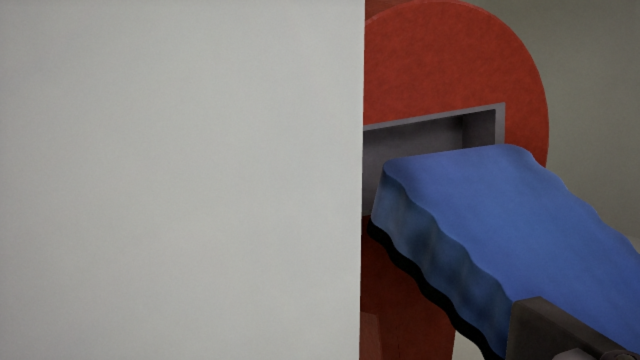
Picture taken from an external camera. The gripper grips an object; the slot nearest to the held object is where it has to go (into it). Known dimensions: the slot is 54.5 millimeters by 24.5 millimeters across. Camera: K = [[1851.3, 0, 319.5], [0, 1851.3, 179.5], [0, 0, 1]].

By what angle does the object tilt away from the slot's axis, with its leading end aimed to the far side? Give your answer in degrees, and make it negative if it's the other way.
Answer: -7

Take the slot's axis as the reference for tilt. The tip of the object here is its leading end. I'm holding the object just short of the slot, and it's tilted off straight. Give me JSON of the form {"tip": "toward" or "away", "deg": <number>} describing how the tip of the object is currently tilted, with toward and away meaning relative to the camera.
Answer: {"tip": "toward", "deg": 7}

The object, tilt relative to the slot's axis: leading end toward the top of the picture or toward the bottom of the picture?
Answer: up

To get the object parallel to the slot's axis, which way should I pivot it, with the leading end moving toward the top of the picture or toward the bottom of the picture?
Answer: down

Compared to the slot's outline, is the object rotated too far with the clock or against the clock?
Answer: with

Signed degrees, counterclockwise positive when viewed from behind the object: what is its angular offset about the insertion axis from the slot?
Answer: -2
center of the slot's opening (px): (421, 160)
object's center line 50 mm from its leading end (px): (533, 275)
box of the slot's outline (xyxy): [345, 108, 495, 214]
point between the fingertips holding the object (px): (586, 317)
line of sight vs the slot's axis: 38°
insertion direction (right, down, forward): [-0.53, -0.24, 0.81]
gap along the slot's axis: 0.90 cm
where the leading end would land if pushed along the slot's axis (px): (419, 174)
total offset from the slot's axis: 0.42 cm
